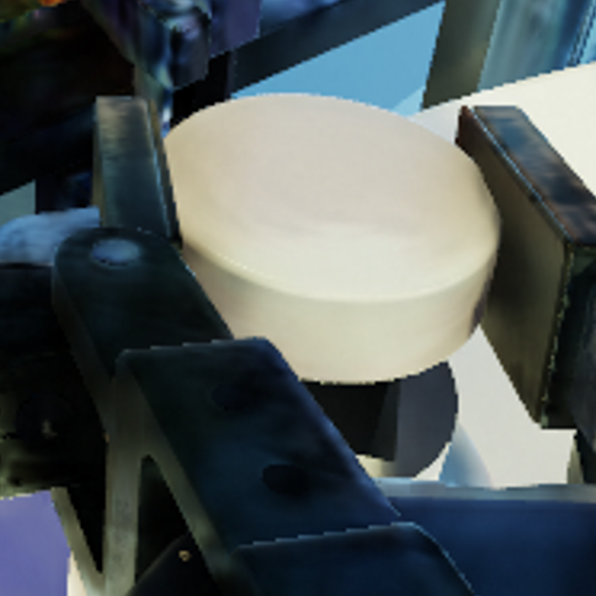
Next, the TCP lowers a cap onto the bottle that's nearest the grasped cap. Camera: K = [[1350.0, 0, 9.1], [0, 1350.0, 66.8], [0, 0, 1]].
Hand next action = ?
Swing the cap's upper end 6.5 degrees closer to the camera, pivoting on its lower end. Move the cap 2.9 mm right and 3.8 mm closer to the camera. Then slide it straight on.

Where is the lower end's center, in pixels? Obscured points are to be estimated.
(309, 266)

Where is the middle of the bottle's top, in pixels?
(312, 374)

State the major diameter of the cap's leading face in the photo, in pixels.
348

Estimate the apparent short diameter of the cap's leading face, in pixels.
209

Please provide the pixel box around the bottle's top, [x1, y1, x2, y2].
[169, 270, 456, 496]

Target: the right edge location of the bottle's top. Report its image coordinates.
(459, 411)

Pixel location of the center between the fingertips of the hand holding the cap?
(296, 171)

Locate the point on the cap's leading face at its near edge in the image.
(283, 378)

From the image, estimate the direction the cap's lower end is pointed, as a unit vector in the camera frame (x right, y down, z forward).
[-0.02, 0.86, 0.51]

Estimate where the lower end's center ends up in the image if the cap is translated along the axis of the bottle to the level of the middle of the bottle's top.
(293, 345)

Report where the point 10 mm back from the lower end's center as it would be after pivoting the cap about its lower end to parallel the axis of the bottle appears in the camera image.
(321, 204)
